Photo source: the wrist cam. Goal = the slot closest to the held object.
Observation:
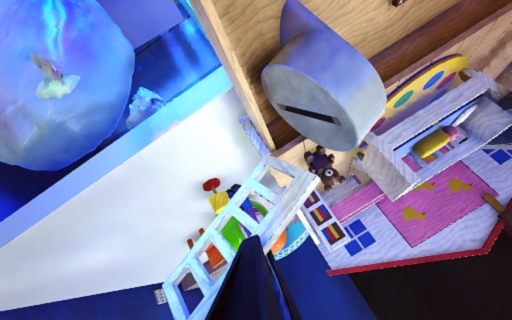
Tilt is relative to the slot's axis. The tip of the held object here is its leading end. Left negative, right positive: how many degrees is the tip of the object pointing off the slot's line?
-2.6°
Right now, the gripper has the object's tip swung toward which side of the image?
Left
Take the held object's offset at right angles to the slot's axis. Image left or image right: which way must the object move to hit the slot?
Image left
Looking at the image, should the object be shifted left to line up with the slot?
Yes
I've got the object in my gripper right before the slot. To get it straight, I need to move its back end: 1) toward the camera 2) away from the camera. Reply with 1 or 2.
2
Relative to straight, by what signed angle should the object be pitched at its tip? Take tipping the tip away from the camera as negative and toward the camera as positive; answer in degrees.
+2.8°
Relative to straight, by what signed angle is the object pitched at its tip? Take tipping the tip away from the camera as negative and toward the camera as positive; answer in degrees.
-2.8°
